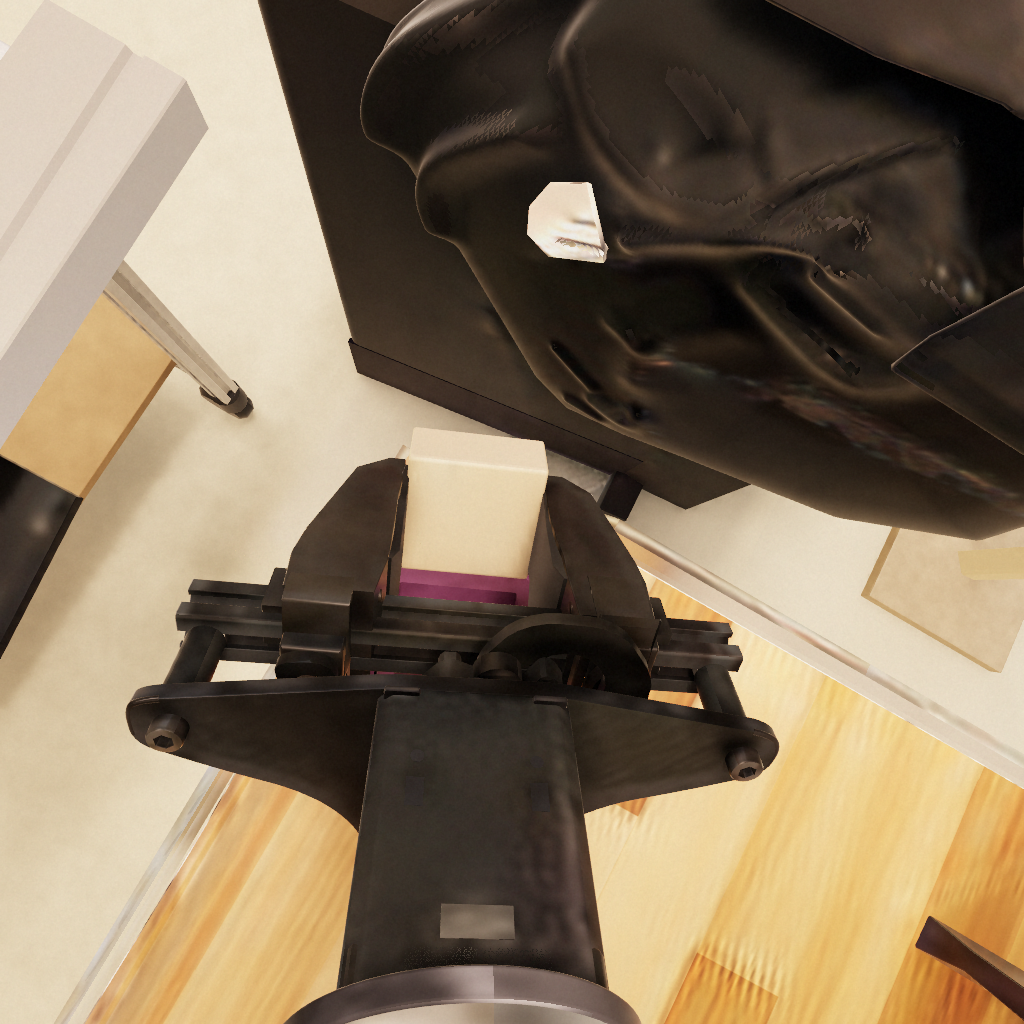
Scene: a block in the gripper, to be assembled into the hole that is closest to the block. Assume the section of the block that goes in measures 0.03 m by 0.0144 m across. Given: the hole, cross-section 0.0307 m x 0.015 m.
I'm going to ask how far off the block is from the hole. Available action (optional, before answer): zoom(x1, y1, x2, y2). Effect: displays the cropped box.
zoom(320, 390, 600, 670)
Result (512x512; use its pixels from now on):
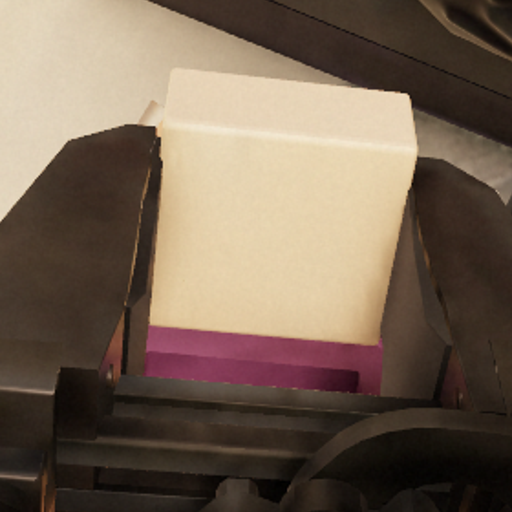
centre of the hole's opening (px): (253,391)
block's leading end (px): (264,305)
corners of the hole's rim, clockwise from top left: (146,350), (359,371), (366,435), (136,414)
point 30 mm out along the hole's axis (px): (280,200)
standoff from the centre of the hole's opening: 14 mm
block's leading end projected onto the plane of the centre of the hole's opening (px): (252,390)
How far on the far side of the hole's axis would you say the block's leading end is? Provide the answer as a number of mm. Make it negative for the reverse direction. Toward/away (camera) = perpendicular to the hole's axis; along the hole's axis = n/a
0
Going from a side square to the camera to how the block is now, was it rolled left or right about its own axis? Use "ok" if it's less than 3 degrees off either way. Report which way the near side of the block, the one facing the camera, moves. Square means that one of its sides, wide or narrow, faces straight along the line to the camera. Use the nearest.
right
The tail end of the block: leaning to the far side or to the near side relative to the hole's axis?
near side
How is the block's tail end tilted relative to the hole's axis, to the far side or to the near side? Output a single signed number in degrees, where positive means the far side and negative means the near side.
-6
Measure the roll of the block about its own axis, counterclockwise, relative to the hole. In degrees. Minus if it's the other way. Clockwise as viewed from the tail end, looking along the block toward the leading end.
0
